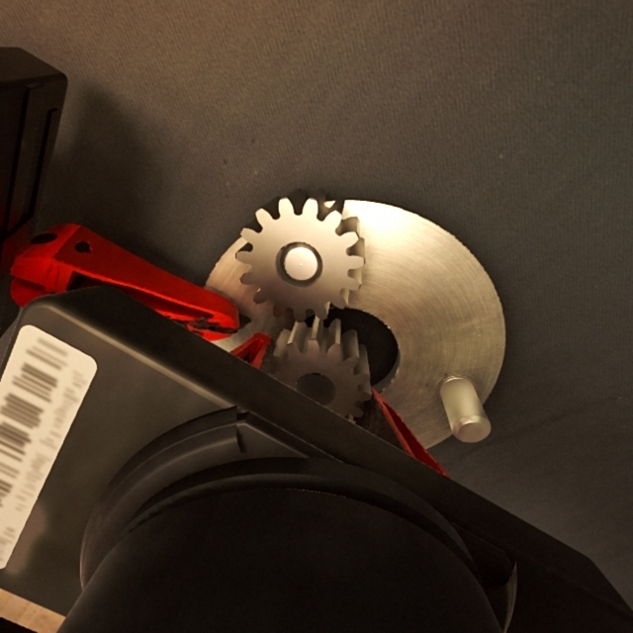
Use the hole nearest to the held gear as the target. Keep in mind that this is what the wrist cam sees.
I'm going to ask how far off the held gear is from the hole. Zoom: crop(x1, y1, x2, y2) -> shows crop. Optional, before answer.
crop(200, 220, 460, 480)
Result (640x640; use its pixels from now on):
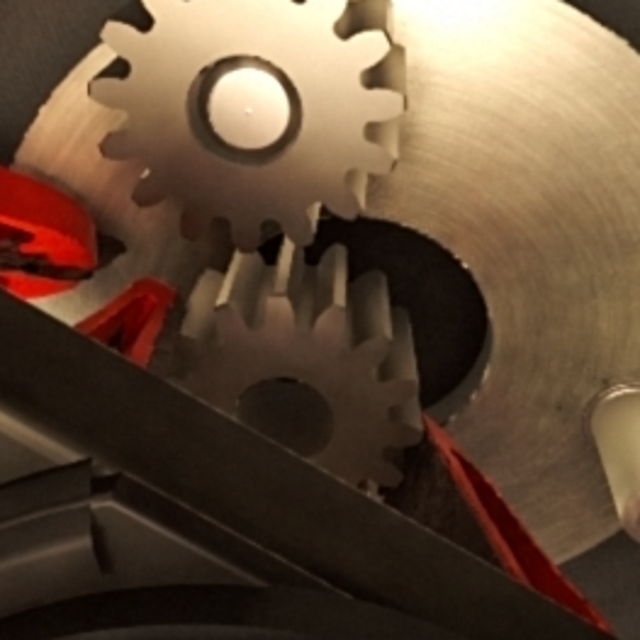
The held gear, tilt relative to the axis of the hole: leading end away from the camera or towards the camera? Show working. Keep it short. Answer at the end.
If it were straight, the held gear would be seen about 35° from end-on
It's seen about 27° from end-on
Its tail end leans 35 - 27 = 8° towards the camera, so its leading end points away from the camera
Final answer: Away
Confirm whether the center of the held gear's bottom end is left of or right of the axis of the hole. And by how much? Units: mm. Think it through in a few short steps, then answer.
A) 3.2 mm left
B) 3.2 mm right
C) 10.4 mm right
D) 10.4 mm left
Leading end at (293, 344), hole at (351, 341)
Gap along the axis ≈ 4.3 mm
Pushed straight in, it lands at (296, 331)
Its miss has a component of 56.4 px left
Scale that way ≈ 5.42 px/mm
Offset = 56.4 / 5.42 = 10.4 mm
Final answer: D
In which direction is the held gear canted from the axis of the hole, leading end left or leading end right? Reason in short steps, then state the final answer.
Leading end at (293, 344)
20 mm back along its center line: (285, 403)
If it were straight, that would be at (280, 415)
The difference has a component of 4.1 px right
At about 6.28 px/mm, that's 4.1 / 6.28 = 0.7 mm
Its tail end leans asin(0.7 / 20) = 2° that way, so its leading end points left
Final answer: Left
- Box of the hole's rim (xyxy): [217, 218, 491, 447]
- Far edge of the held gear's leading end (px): (281, 444)
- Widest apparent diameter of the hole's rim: 275 px
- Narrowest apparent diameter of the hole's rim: 229 px
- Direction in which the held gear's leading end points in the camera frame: [0.07, -0.34, 0.94]
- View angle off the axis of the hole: 34°
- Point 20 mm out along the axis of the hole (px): (346, 409)
